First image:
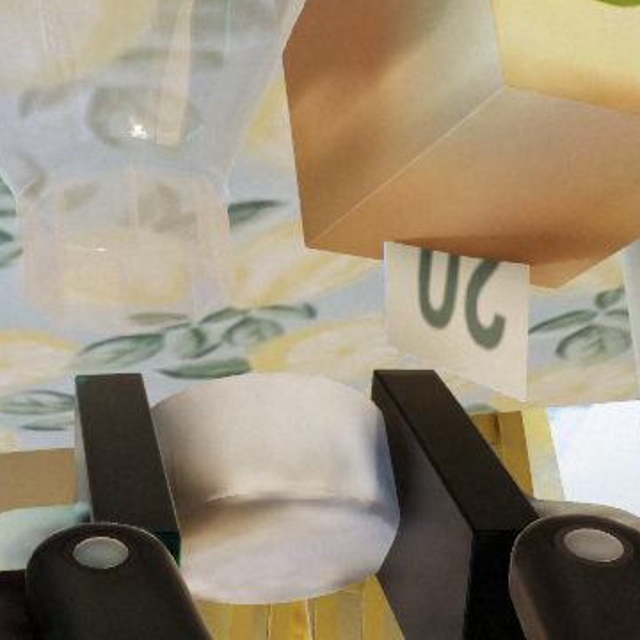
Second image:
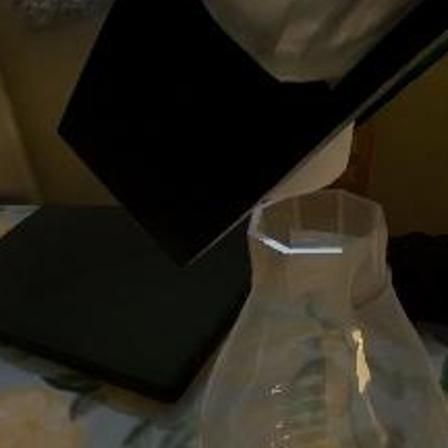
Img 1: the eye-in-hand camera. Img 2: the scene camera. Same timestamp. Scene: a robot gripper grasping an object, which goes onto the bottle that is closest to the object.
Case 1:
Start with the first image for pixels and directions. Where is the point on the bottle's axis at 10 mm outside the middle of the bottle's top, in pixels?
(138, 380)
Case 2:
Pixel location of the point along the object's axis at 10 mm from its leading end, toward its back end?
(265, 518)
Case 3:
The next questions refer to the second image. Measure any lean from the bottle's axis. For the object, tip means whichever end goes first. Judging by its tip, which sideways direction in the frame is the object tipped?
Left
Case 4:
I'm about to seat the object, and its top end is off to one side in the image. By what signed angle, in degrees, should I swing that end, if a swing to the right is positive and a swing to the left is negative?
-10°
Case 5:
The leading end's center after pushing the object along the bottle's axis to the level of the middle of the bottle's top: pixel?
(251, 250)
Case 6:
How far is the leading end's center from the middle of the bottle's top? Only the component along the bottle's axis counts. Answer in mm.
15.1 mm
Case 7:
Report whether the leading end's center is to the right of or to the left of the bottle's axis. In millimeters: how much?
Left, 10.6 mm
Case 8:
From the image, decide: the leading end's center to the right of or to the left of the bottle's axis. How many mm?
Left, 10.6 mm
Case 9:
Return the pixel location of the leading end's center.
(237, 153)
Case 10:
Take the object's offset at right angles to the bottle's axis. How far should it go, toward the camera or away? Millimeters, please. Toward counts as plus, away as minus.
-8.6 mm
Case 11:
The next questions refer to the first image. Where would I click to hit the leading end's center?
(254, 434)
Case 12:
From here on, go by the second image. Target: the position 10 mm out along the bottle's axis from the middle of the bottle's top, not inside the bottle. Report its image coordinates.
(314, 159)
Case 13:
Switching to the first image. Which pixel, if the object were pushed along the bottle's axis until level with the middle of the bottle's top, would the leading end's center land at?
(239, 307)
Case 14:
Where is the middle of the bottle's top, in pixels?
(130, 294)
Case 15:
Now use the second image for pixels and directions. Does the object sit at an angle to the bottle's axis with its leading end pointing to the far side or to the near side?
Far side
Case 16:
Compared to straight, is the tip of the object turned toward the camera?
No
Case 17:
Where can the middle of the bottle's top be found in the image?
(317, 217)
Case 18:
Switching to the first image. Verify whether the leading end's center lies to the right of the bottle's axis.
Yes
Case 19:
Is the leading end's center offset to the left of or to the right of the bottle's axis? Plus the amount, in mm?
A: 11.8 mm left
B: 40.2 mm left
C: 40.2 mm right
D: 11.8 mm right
D
